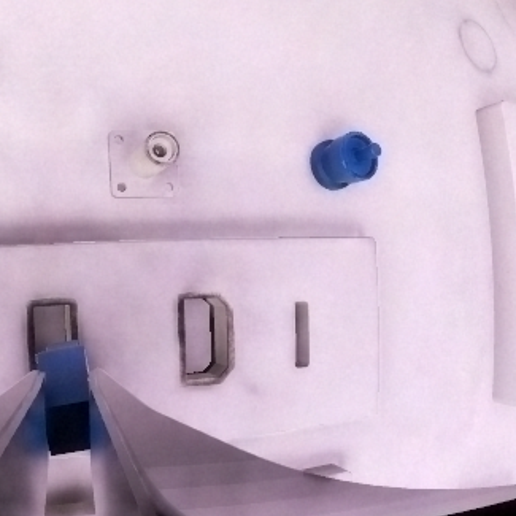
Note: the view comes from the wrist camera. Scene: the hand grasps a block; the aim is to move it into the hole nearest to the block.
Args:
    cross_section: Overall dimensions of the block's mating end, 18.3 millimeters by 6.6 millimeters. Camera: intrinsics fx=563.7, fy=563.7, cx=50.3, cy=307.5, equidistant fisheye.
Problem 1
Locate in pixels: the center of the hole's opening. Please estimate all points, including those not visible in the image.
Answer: (53, 349)
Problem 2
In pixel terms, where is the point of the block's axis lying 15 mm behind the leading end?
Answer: (70, 405)
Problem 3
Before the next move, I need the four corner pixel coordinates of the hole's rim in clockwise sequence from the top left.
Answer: (32, 306), (70, 304), (74, 392), (37, 395)
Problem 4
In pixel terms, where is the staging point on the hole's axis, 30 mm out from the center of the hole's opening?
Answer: (75, 365)
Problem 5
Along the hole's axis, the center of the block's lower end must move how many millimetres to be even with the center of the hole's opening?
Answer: Hard to tell from nearly end-on: roughly 0 to 7 mm. A side view would help.
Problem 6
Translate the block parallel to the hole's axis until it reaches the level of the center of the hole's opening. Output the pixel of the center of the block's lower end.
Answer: (67, 378)
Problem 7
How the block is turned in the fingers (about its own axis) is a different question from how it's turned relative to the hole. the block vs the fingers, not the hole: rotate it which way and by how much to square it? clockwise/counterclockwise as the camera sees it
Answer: clockwise, 9°
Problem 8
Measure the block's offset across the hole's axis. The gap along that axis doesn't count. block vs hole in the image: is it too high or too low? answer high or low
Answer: low
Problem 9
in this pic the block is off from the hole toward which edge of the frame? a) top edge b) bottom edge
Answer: b
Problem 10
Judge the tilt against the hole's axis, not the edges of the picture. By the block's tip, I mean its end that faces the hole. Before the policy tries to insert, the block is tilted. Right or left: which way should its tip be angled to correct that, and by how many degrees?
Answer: Left, 8 degrees
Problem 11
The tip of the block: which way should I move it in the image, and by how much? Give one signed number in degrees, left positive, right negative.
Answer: 8°
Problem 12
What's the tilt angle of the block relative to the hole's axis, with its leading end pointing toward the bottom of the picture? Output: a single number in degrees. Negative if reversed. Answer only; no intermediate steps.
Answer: -11
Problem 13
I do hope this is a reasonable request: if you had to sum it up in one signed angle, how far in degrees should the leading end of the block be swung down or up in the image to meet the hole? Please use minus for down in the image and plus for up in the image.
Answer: -11°
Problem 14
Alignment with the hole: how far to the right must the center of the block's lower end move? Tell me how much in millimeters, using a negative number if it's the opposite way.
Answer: -3.1
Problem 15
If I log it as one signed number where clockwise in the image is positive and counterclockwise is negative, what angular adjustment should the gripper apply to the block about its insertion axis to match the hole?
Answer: 9°
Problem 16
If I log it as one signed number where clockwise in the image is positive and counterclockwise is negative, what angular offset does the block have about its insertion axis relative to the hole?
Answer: -9°
